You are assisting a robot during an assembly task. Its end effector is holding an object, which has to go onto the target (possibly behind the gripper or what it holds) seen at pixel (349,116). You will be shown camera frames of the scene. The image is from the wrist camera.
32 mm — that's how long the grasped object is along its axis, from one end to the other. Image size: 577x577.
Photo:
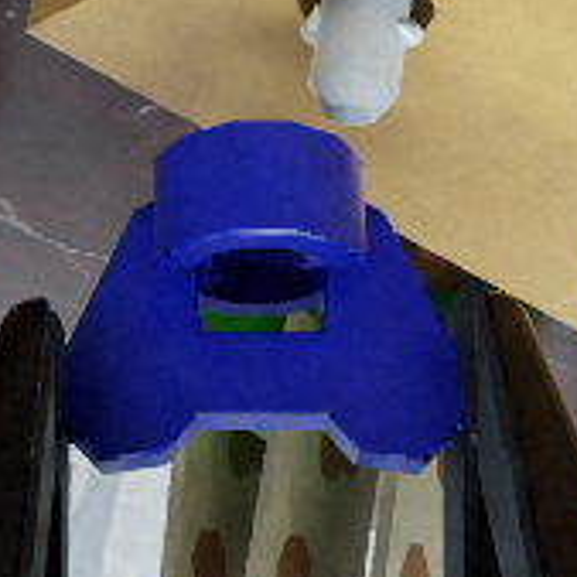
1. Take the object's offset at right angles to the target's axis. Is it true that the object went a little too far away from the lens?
Yes
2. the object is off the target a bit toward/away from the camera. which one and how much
away, 4 mm
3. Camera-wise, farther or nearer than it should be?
Farther
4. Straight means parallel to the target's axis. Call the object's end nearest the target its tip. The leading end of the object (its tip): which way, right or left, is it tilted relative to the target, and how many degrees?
Left, 10°
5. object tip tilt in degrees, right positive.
-10
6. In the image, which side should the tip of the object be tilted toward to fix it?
Right
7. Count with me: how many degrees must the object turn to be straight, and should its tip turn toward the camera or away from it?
3 degrees, toward the camera.
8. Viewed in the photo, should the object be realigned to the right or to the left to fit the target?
Right
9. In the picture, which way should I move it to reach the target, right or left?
right
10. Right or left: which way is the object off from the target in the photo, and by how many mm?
Left, 8 mm
